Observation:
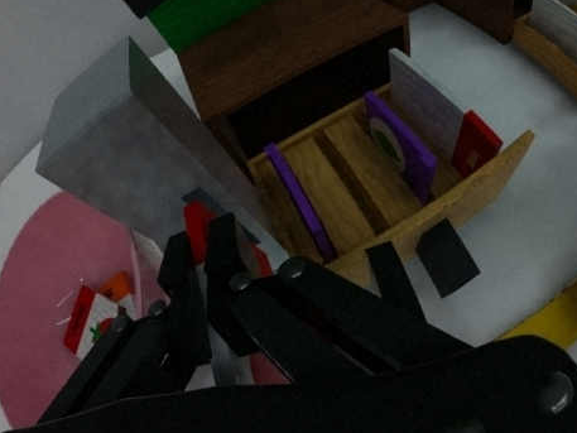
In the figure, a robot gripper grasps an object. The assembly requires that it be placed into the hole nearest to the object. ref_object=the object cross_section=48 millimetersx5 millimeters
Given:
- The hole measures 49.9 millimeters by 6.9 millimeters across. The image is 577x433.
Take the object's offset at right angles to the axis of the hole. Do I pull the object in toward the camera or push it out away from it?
Push it out away from the camera, 1.6 mm.
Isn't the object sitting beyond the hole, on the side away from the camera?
No
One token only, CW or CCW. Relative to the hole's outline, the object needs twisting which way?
CW
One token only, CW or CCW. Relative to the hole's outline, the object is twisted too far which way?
CCW
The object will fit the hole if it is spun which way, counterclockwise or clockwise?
clockwise
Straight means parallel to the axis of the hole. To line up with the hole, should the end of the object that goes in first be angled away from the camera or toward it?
toward
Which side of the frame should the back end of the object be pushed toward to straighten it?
Right
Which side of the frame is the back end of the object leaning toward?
Left
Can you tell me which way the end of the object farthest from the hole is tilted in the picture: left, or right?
Left
